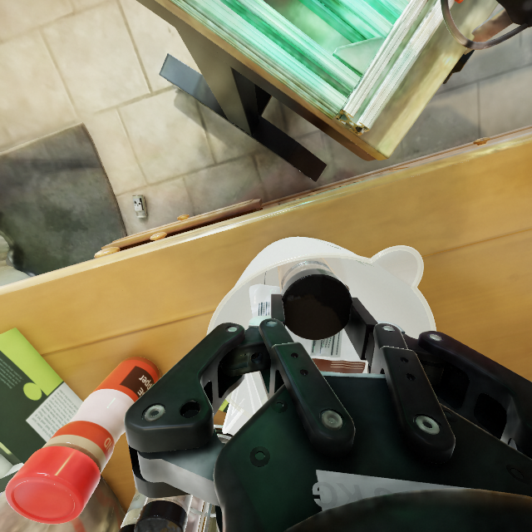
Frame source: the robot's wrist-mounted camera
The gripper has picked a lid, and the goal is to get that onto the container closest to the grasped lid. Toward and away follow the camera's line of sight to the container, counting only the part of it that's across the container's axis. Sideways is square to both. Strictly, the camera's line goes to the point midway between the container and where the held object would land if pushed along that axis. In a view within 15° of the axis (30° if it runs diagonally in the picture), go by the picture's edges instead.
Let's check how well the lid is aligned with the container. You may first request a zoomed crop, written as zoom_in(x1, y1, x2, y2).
zoom_in(240, 220, 370, 350)
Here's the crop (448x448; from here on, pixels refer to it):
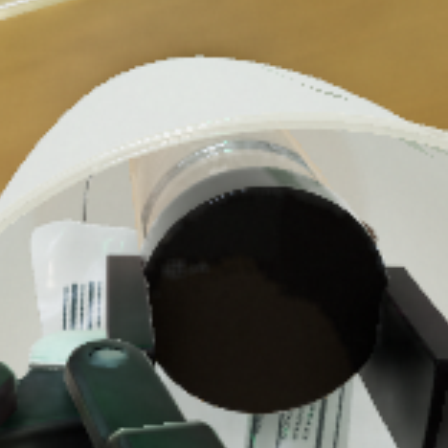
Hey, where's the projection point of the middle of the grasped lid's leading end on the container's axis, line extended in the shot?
(255, 274)
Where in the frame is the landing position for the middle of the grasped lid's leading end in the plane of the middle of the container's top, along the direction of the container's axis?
(239, 243)
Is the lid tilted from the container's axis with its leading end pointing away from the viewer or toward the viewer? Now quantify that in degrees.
Away, 1°
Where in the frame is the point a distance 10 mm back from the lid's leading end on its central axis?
(262, 300)
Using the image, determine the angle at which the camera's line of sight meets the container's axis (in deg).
25°
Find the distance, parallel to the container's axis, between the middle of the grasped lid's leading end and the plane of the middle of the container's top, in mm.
16.7 mm
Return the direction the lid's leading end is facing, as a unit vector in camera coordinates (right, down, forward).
[0.02, -0.28, 0.96]
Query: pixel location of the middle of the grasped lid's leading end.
(253, 277)
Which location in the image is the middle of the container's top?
(241, 240)
